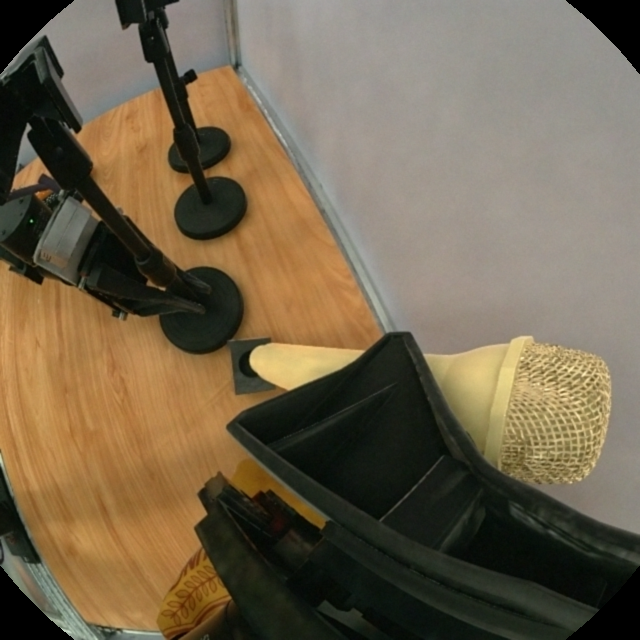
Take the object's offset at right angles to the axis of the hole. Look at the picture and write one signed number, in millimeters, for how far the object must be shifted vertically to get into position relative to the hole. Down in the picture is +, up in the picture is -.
+8.0 mm
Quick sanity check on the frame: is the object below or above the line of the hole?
Above
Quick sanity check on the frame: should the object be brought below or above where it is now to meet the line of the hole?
Below
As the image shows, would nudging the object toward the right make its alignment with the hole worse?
Yes
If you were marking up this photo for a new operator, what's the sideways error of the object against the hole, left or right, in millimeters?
Right, 3.0 mm
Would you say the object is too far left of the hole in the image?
No
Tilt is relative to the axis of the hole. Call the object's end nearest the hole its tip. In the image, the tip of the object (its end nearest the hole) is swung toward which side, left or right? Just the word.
left
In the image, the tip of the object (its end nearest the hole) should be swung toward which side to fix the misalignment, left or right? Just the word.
right
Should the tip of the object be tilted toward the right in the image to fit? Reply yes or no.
yes
